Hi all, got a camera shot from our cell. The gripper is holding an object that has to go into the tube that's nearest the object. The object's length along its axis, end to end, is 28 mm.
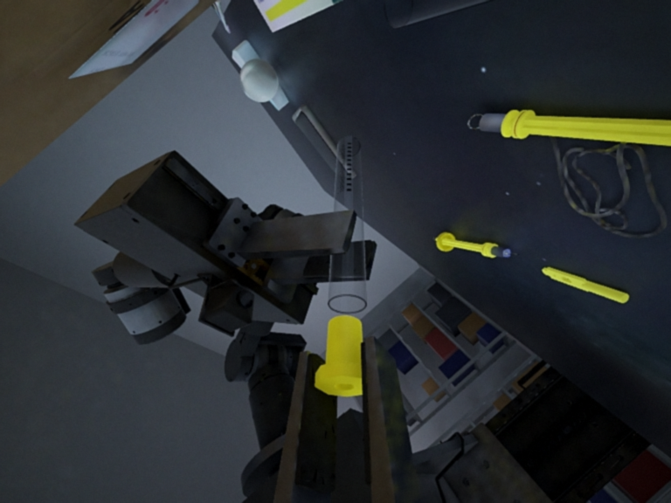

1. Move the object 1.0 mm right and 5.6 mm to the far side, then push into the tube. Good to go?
Not yet. That move goes the wrong way. Tilt the object's back end 5.9° to the far side, pivoting on its leading end. Shift the object 1.0 mm right and 5.6 mm to the near side. Then push it straight in.
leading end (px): (344, 324)
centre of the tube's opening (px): (347, 305)
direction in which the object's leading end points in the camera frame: [0.03, -0.71, 0.70]
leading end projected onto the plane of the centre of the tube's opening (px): (345, 310)
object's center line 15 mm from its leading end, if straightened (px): (344, 355)
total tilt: 6.0°
